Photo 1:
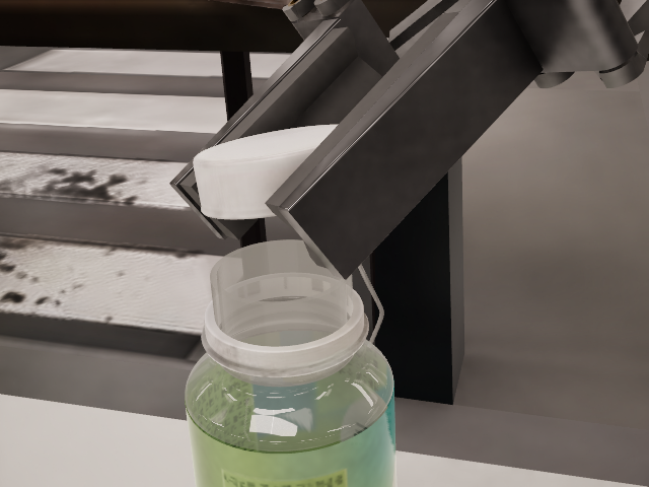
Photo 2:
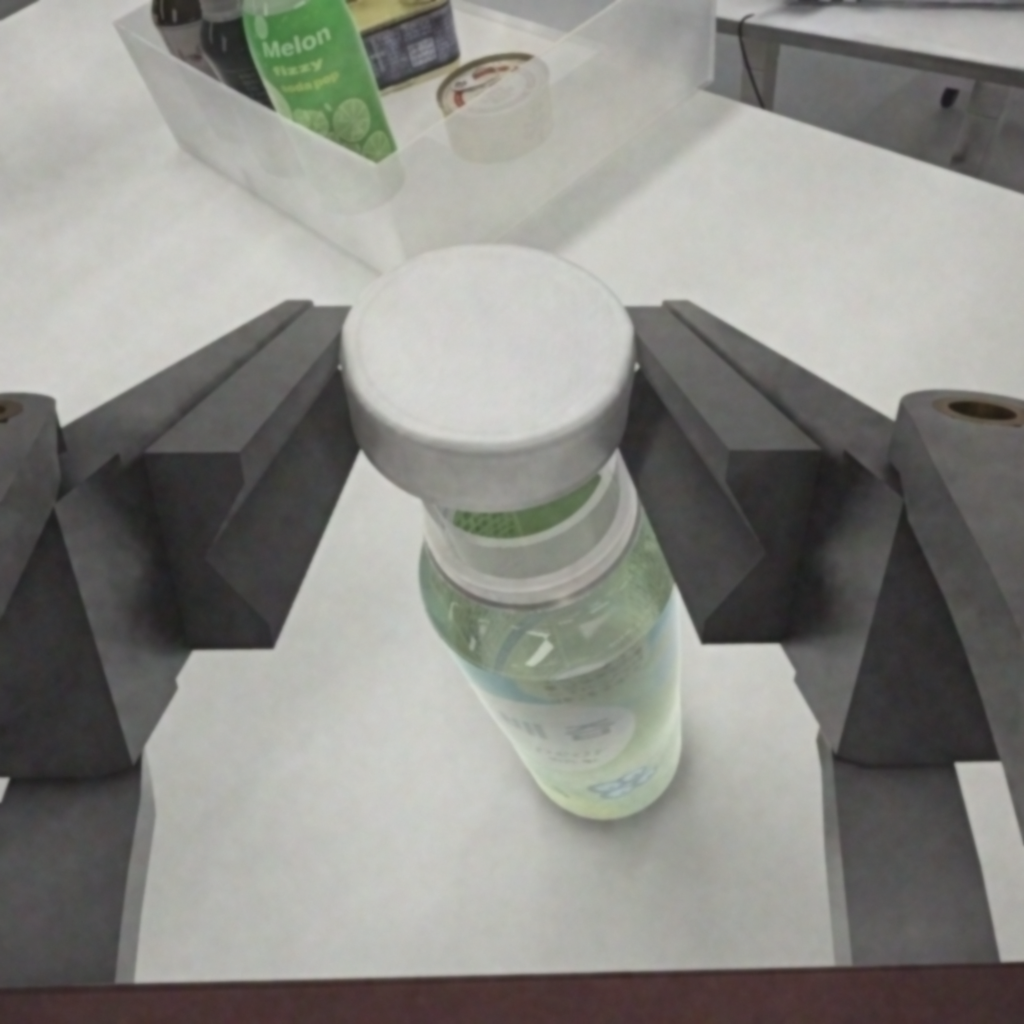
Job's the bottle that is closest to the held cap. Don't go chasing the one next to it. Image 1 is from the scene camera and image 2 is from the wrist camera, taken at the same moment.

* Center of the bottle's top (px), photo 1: (280,269)
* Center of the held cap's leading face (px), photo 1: (286,194)
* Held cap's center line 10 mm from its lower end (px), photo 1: (278,153)
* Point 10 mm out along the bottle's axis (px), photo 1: (278,232)
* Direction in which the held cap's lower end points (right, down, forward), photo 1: [0.16, 0.95, 0.27]
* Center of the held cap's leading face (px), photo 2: (489,398)
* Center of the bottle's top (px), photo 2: (514,459)
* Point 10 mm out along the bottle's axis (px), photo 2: (502,422)
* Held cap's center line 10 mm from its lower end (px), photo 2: (488,348)
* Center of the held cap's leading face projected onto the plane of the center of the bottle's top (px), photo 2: (513,473)
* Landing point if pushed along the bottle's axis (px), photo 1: (291,266)

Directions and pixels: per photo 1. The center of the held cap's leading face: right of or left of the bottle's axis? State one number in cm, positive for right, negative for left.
0.3

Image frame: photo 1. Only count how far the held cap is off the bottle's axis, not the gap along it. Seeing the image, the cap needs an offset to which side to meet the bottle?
The left

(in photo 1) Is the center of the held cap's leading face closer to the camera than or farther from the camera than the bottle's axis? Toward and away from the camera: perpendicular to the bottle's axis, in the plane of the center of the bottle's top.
Farther

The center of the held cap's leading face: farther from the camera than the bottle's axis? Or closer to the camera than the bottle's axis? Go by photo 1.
Farther

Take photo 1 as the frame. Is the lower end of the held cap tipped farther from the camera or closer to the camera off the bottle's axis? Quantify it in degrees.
10 degrees closer

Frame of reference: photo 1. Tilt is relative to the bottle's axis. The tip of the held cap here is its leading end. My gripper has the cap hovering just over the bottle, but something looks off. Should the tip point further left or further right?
Further left.

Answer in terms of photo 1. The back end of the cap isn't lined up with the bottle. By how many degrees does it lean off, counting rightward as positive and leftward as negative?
-6°

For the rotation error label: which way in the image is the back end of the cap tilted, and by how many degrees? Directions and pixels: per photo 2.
Right, 12°
